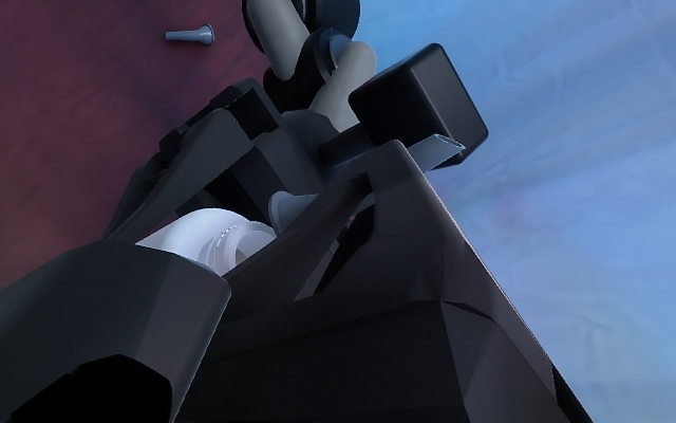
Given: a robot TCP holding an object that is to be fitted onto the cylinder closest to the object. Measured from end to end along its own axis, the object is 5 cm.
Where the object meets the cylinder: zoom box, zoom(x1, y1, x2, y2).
zoom(90, 33, 480, 423)
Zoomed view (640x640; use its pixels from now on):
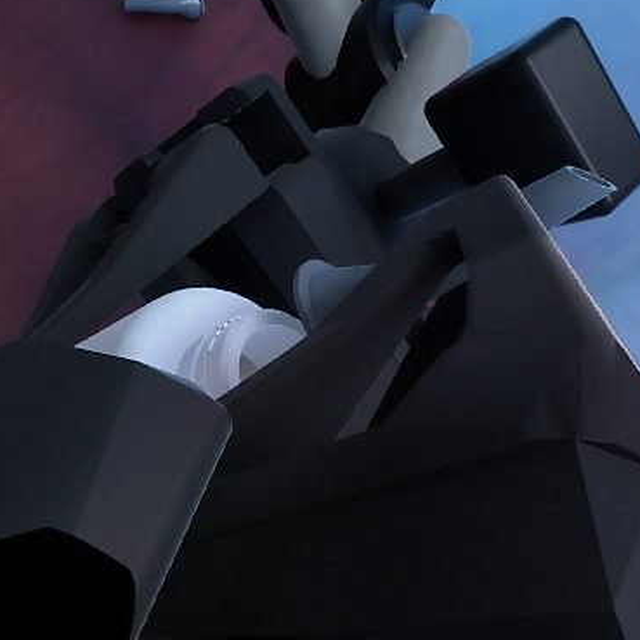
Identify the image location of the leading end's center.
(338,321)
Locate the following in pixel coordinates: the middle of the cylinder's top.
(285,378)
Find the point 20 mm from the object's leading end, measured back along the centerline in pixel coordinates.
(436,265)
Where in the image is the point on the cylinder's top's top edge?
(256,308)
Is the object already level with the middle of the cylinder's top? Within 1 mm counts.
no
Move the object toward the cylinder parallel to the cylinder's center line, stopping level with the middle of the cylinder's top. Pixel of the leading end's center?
(304,336)
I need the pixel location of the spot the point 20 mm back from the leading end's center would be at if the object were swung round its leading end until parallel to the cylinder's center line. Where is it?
(428,281)
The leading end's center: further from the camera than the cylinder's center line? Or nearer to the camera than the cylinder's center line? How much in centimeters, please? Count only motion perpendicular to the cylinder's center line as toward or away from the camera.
0.79 cm further
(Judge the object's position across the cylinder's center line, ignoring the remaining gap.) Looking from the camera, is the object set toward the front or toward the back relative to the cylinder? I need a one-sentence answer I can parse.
It is set toward the back.
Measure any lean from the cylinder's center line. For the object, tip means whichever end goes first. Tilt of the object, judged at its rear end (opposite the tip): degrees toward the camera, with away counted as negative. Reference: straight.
-14.3°
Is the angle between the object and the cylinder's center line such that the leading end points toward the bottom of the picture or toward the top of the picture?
down
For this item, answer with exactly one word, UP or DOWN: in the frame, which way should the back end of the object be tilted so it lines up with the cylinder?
DOWN
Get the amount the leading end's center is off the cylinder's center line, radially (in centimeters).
0.95
